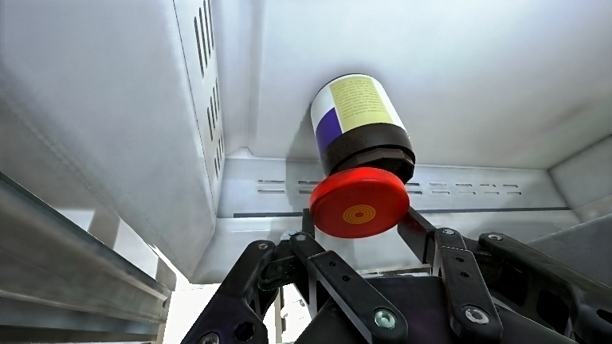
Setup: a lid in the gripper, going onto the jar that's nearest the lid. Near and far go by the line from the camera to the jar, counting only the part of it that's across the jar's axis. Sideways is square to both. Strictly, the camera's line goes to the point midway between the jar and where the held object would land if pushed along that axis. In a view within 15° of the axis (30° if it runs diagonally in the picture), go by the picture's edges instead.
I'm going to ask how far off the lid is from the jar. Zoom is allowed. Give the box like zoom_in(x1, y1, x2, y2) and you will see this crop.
zoom_in(240, 70, 490, 320)
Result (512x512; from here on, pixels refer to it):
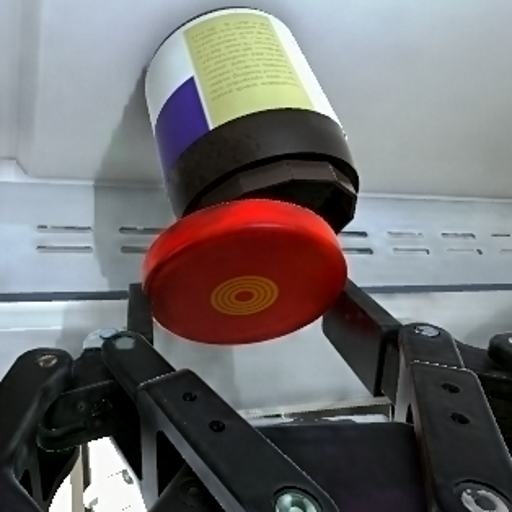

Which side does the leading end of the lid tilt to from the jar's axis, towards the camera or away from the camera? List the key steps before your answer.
Leading end at [237, 268]
10 mm back along its center line: [243, 293]
If it were straight, that would be at [245, 296]
The difference has a component of 2.5 px towards the camera
At about 1.23 px/mm, that's 2.5 / 1.23 = 2.0 mm
Its back end leans asin(2.0 / 10) = 12° that way, so its leading end points away from the camera
Answer: Away

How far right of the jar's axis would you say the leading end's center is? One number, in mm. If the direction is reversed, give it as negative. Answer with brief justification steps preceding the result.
Leading end at [237, 268], jar at [273, 230]
Gap along the axis ≈ 13.2 mm
Pushed straight on, it lands at [228, 235]
Its miss has a component of 44.7 px left
Scale that way ≈ 2.93 px/mm
Offset = 44.7 / 2.93 = 15.3 mm
Answer: -15.3

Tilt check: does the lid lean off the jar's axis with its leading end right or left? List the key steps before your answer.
Leading end at [237, 268]
10 mm back along its center line: [243, 293]
If it were straight, that would be at [245, 296]
The difference has a component of 1.0 px left
At about 3.19 px/mm, that's 1.0 / 3.19 = 0.3 mm
Its back end leans asin(0.3 / 10) = 2° that way, so its leading end points right
Answer: Right

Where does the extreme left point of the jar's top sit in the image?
[195, 252]

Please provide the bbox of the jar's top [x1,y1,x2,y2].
[194, 179, 357, 269]

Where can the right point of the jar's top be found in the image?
[358, 206]

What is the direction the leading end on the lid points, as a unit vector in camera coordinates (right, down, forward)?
[-0.02, -0.70, 0.72]

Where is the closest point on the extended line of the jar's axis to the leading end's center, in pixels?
[285, 263]
